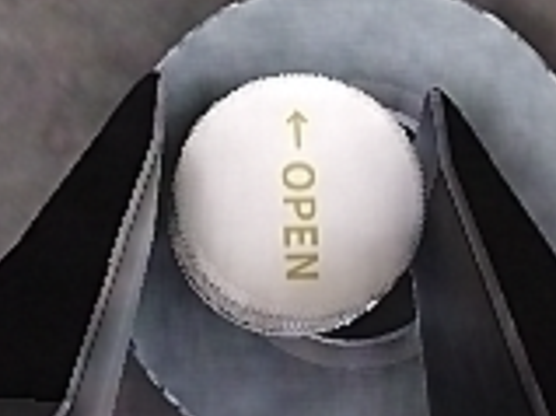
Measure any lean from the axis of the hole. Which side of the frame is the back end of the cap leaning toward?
Right

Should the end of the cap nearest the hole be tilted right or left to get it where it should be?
right

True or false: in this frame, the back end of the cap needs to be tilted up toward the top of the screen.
False

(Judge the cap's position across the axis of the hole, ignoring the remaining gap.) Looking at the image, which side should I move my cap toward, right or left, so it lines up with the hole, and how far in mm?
Right, 8.8 mm

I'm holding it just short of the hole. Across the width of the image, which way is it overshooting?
To the left.
